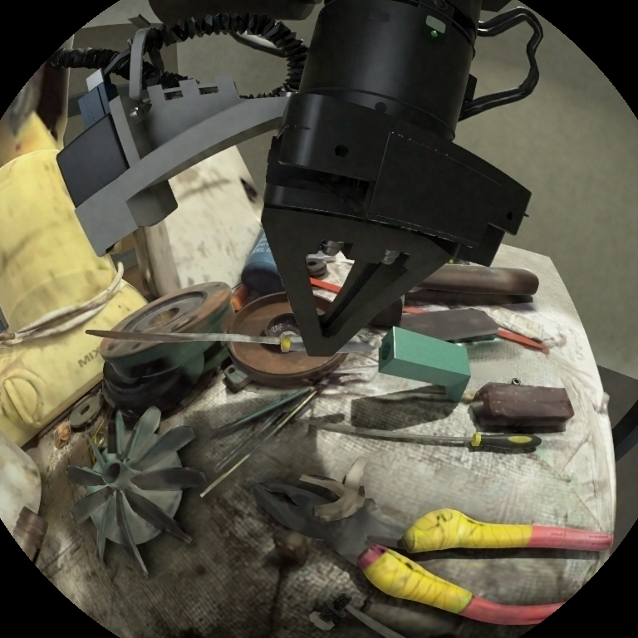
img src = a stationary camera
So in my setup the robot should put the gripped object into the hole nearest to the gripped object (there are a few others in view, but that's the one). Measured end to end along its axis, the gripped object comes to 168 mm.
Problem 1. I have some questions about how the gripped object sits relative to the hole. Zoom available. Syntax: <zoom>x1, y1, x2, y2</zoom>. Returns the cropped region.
<zoom>320, 300, 420, 400</zoom>
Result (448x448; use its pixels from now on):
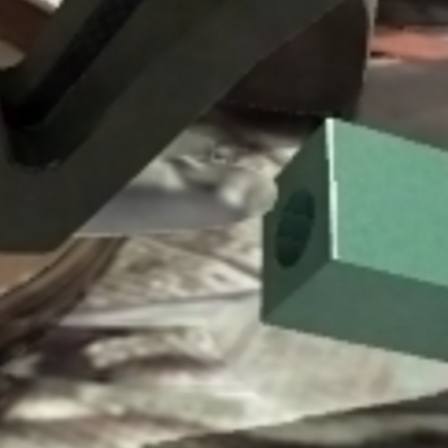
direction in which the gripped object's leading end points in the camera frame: [0.97, 0.03, 0.25]
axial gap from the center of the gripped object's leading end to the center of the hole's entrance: 3.7 mm
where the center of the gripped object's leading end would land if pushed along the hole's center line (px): [297, 200]

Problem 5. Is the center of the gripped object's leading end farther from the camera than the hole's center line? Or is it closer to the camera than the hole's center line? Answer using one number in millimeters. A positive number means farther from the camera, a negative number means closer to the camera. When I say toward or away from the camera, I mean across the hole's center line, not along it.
1.3
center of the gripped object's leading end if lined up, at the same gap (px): [268, 221]
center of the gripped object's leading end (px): [271, 193]

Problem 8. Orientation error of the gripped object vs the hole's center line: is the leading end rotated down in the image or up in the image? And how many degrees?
up, 13.0 degrees

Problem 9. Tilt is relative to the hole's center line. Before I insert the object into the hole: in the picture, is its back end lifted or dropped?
Dropped

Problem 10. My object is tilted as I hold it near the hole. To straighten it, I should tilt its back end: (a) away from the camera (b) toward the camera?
a

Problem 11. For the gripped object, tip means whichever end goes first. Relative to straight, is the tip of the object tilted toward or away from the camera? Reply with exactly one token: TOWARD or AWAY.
AWAY

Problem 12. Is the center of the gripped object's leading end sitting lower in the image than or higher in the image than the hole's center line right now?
higher

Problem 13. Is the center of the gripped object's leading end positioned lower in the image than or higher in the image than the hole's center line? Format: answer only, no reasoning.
higher
